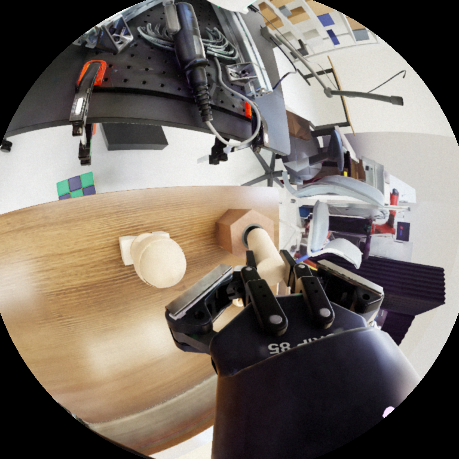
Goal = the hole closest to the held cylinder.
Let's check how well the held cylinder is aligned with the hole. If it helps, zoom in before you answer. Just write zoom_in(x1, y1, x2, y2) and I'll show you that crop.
zoom_in(220, 200, 330, 310)
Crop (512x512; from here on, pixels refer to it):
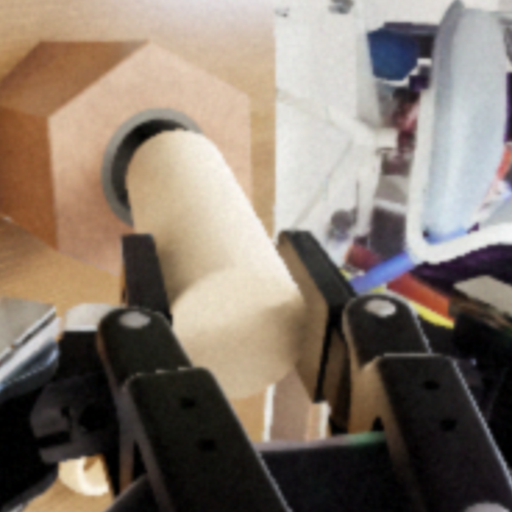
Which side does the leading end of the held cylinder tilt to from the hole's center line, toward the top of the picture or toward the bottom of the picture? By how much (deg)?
Up, 16°
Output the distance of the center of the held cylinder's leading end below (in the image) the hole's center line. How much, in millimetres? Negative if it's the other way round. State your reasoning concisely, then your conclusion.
Leading end at (176, 177), hole at (158, 170)
Gap along the axis ≈ 10.6 mm
Pushed straight in, it lands at (159, 172)
Its miss has a component of 1.7 px toward the bottom of the picture
Scale that way ≈ 3.29 px/mm
Offset = 1.7 / 3.29 = 0.5 mm
Answer: 0.5
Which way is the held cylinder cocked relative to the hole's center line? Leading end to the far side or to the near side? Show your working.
Leading end at (176, 177)
50 mm back along its center line: (203, 249)
If it were straight, that would be at (276, 208)
The difference has a component of 47.5 px to the near side
At about 3.41 px/mm, that's 47.5 / 3.41 = 13.9 mm
Its rear end leans asin(13.9 / 50) = 16° that way, so its leading end points to the far side
Answer: Far side
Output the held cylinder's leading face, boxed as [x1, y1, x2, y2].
[126, 129, 224, 223]
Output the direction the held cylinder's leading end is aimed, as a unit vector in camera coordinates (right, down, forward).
[0.03, -0.29, 0.96]
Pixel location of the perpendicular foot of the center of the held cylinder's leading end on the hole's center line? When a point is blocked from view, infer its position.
(175, 175)
